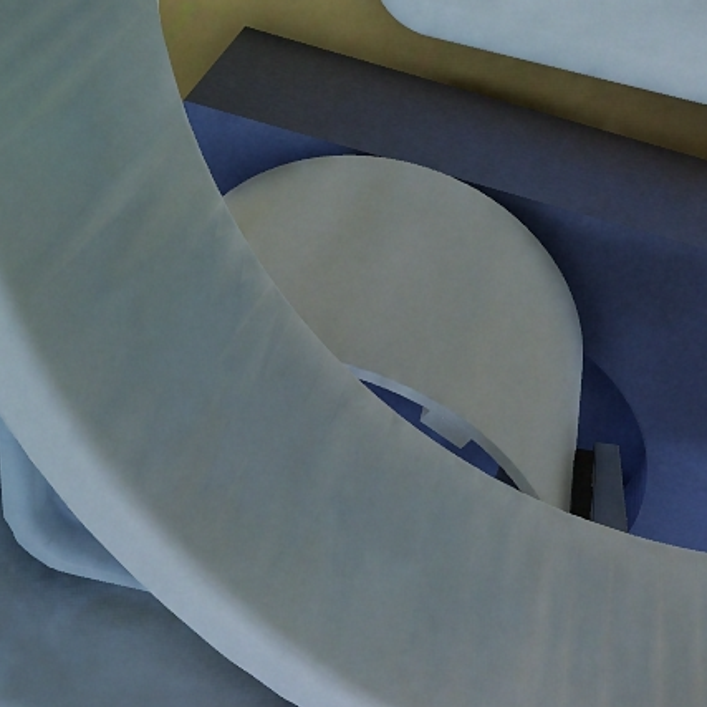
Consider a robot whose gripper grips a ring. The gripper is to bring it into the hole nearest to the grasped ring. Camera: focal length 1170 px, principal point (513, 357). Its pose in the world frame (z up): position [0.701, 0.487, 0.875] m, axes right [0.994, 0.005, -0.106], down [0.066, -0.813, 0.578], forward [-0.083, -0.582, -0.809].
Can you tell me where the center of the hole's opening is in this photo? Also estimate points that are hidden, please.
(449, 466)
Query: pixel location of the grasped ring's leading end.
(374, 347)
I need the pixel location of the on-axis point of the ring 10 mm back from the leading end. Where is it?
(364, 376)
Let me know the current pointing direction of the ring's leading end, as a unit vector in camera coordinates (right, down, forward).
[0.09, -0.56, 0.82]
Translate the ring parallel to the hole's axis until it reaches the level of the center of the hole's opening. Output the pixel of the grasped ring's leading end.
(376, 340)
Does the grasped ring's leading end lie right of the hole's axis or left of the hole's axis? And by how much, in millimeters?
21.5 mm left
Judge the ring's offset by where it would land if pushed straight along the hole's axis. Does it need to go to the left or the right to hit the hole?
right
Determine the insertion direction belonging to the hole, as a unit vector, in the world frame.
[0.00, 0.00, -1.00]
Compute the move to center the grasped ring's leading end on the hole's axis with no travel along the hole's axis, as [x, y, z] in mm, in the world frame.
[13.8, -31.9, 0.0]
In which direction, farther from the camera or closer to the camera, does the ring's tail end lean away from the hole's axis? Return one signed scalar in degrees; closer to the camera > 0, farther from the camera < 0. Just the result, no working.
1
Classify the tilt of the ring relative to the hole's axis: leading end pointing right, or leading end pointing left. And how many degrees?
1° left
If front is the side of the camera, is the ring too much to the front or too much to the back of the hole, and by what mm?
Too much to the front, 27.3 mm.
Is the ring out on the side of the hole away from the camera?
No
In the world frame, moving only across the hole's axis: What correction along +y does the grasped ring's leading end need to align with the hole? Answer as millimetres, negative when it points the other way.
-31.9
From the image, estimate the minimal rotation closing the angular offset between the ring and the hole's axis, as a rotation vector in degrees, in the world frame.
[1, -1, 0]
